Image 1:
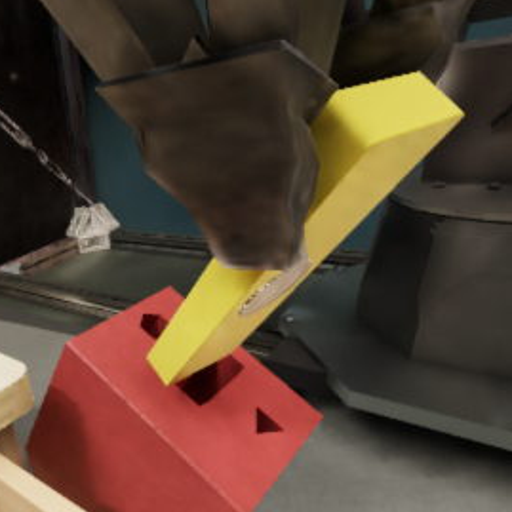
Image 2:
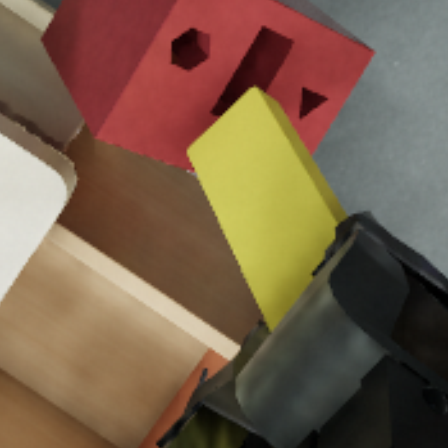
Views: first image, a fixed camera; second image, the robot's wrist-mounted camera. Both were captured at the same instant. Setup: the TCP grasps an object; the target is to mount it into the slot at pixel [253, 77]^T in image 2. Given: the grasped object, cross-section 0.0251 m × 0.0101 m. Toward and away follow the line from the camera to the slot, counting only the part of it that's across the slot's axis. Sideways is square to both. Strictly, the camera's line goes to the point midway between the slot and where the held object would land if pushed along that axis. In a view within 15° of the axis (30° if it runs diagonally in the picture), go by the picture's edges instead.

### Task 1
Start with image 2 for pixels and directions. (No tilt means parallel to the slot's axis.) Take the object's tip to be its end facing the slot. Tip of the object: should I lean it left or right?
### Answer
Left.

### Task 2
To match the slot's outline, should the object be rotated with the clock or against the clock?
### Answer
against

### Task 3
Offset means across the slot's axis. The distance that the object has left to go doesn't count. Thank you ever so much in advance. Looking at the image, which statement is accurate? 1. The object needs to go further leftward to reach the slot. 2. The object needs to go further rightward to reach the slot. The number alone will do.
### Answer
2

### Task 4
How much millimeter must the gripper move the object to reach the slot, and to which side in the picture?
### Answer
12.6 mm to the right

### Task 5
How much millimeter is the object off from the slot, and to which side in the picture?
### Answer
12.6 mm to the left

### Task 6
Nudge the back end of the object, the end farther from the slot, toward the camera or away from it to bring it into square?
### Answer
Toward the camera

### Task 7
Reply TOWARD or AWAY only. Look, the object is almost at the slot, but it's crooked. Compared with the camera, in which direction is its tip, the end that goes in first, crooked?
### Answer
TOWARD

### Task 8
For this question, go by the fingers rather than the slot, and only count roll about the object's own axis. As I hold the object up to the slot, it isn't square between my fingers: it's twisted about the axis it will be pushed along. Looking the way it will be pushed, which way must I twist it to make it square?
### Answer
Counterclockwise

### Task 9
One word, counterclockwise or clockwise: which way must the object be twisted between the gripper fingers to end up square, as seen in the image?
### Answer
counterclockwise
